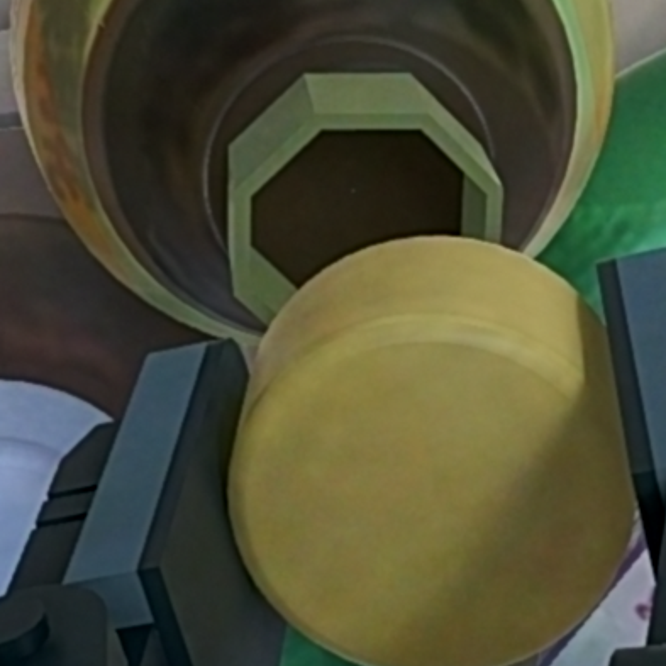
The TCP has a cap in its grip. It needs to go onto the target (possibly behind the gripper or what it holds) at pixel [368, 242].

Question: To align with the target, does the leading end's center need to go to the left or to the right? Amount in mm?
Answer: Left, 1.6 mm
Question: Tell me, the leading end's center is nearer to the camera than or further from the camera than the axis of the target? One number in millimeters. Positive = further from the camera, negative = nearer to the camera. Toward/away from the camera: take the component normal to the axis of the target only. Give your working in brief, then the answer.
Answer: Leading end at (439, 408), target at (368, 242)
Gap along the axis ≈ 20.5 mm
Pushed straight on, it lands at (408, 312)
Its miss has a component of 79.5 px further from the camera
Scale that way ≈ 10.3 px/mm
Offset = 79.5 / 10.3 = 7.7 mm
So: 7.7
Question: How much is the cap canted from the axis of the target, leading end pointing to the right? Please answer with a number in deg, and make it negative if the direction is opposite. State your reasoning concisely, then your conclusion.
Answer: Leading end at (439, 408)
10 mm back along its center line: (434, 467)
If it were straight, that would be at (456, 464)
The difference has a component of 21.9 px to the left
At about 13.11 px/mm, that's 21.9 / 13.11 = 1.7 mm
Its rear end leans asin(1.7 / 10) = 10° that way, so its leading end points to the right
So: 10
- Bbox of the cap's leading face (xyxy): [248, 230, 630, 574]
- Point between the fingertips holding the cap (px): (438, 439)
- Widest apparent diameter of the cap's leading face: 382 px
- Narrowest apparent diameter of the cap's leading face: 341 px
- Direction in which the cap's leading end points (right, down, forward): [0.05, -0.38, 0.93]
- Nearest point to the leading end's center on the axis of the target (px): (394, 331)
